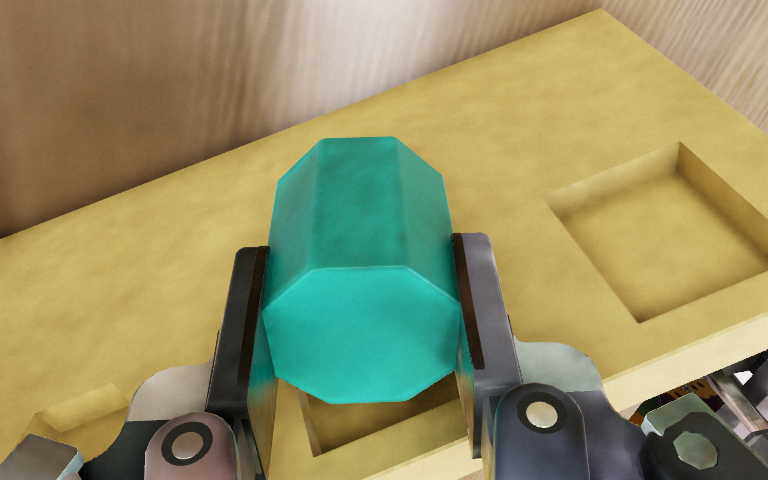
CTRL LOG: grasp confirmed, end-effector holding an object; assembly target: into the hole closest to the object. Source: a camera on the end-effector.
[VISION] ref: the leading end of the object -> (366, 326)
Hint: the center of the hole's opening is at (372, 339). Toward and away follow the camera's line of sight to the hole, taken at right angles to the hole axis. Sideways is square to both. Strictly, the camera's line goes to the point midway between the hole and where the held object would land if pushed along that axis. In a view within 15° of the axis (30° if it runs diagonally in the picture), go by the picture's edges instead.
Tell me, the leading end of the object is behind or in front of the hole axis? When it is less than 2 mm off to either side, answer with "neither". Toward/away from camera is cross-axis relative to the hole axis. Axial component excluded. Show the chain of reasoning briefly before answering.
Leading end at (366, 326), hole at (372, 339)
Gap along the axis ≈ 4.9 mm
Pushed straight in, it lands at (371, 338)
Its miss has a component of 1.1 px away from the viewer
Scale that way ≈ 3.53 px/mm
Offset = 1.1 / 3.53 = 0.3 mm
=> neither

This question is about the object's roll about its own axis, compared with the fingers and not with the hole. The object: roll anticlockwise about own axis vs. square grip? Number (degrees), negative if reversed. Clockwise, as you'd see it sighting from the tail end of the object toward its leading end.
-1

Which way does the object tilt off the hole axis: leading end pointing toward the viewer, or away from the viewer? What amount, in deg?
3° toward

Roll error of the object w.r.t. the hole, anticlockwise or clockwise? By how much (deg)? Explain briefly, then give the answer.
Across its leading end, its midline runs from (325, 328) to (407, 325)
Matched to the hole, that would run from (326, 336) to (405, 317)
So it's rolled about 15° clockwise
=> 15° clockwise
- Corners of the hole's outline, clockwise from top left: (275, 302), (420, 244), (491, 384), (313, 457)
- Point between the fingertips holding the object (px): (362, 278)
